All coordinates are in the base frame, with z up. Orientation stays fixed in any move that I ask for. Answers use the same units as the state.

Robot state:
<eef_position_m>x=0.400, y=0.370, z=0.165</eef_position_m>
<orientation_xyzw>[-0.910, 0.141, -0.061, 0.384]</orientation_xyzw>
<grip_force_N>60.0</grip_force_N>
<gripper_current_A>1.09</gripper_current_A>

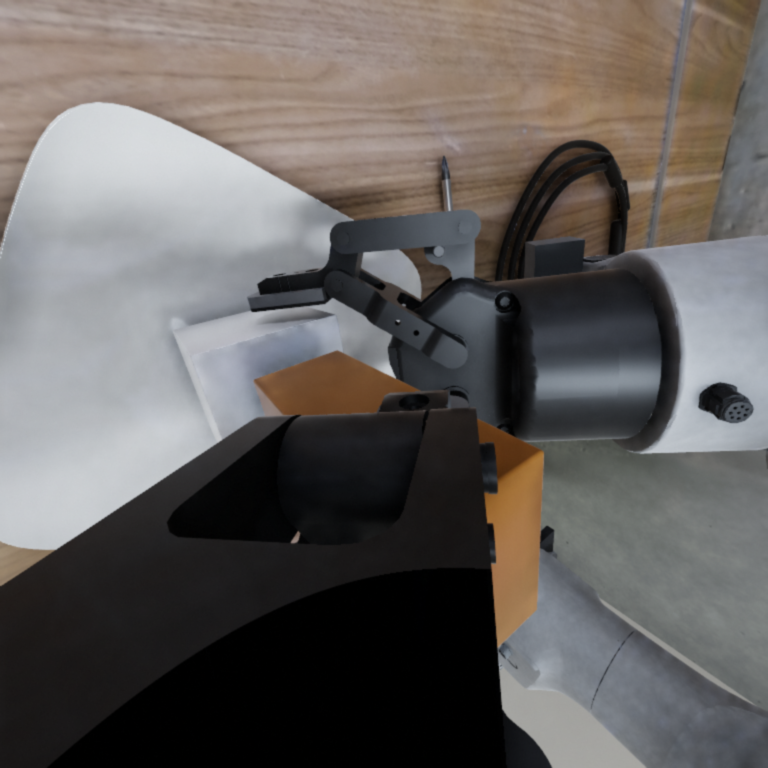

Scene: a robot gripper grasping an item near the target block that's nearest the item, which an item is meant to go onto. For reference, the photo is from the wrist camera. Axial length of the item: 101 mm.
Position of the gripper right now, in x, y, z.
x=0.400, y=0.370, z=0.165

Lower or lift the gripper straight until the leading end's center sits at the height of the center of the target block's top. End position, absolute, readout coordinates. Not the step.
x=0.400, y=0.370, z=0.148

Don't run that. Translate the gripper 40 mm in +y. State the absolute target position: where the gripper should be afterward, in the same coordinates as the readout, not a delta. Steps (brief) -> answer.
Now at x=0.400, y=0.370, z=0.165
Move by x=0.000, y=0.040, z=0.000
x: 0.400 + 0.000 = 0.400
y: 0.370 + 0.040 = 0.410
z: 0.165 + 0.000 = 0.165
Answer: x=0.400, y=0.410, z=0.165
